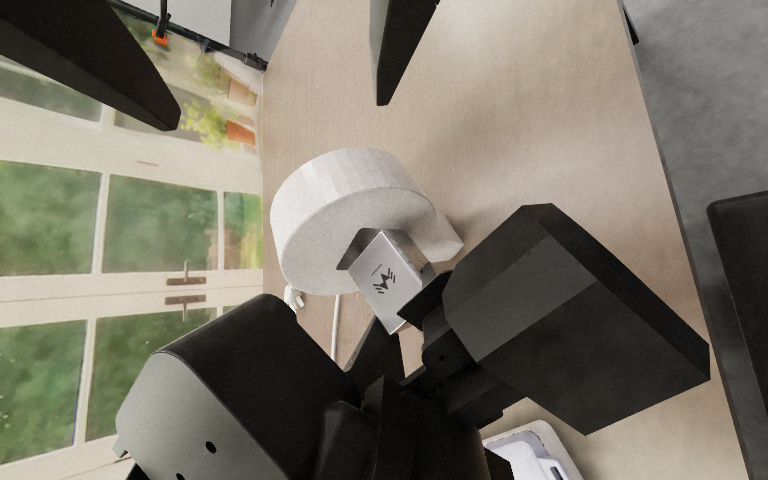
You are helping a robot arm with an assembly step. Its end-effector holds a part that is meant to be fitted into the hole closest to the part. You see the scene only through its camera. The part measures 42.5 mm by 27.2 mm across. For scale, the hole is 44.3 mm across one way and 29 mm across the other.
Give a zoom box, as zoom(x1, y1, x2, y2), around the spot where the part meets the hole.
zoom(310, 190, 440, 320)
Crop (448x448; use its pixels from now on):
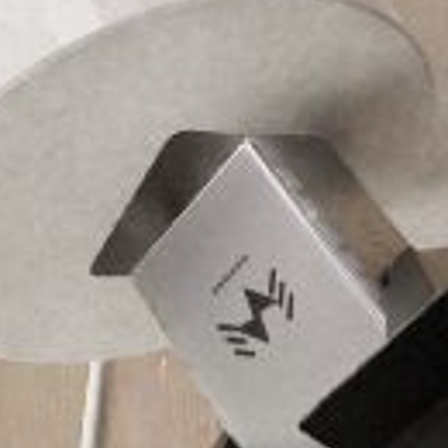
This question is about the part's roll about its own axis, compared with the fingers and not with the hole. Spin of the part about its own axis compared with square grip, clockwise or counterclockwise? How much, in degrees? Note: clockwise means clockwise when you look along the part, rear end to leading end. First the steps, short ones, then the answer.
Across its leading end, its midline runs from (166, 274) to (292, 132)
Square in the fingers, that would run from (164, 274) to (294, 132)
So it's rolled about 1° counterclockwise
Final answer: 1° counterclockwise
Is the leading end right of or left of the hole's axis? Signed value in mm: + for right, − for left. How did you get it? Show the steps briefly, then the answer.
Leading end at (226, 206), hole at (188, 209)
Gap along the axis ≈ 4.9 mm
Pushed straight in, it lands at (217, 188)
Its miss has a component of 35.6 px right
Scale that way ≈ 4.98 px/mm
Offset = 35.6 / 4.98 = 7.1 mm
Final answer: 7.1
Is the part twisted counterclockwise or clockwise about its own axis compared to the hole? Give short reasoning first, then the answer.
Across its leading end, its midline runs from (166, 274) to (292, 132)
Matched to the hole, that would run from (180, 271) to (278, 133)
So it's rolled about 12° clockwise
Final answer: clockwise
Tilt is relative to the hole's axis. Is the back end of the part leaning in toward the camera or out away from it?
away
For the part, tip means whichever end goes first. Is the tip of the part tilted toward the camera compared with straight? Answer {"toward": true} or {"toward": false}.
{"toward": true}
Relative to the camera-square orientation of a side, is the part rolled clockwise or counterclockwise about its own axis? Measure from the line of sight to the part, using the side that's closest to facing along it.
counterclockwise
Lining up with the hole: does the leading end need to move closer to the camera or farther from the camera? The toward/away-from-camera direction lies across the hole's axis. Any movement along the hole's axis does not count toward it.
farther
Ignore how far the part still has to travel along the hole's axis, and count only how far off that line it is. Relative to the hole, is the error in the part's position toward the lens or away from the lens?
Toward the lens
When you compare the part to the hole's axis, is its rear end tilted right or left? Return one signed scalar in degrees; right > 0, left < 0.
10
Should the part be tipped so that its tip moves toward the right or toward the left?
Its tip should move toward the right.
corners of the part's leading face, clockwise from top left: (250, 129), (330, 134), (206, 269), (120, 280)
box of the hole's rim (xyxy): [83, 128, 298, 277]
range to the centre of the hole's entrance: 20.3 cm
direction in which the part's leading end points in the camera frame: [-0.55, -0.74, 0.39]
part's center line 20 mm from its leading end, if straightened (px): (264, 288)
